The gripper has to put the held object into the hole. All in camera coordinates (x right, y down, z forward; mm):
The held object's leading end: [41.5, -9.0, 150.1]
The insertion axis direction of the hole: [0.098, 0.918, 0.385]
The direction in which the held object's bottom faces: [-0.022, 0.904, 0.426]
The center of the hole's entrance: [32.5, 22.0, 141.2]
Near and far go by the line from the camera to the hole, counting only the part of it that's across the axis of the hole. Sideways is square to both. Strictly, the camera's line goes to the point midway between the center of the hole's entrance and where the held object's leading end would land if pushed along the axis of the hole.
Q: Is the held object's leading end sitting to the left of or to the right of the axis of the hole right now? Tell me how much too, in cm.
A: right, 0.65 cm
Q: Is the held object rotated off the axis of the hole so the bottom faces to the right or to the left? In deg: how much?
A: left, 7.2 deg
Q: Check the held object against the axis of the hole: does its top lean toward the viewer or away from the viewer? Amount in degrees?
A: toward, 0.9 deg
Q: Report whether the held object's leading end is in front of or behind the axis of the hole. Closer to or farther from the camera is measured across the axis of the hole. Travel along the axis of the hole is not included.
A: behind
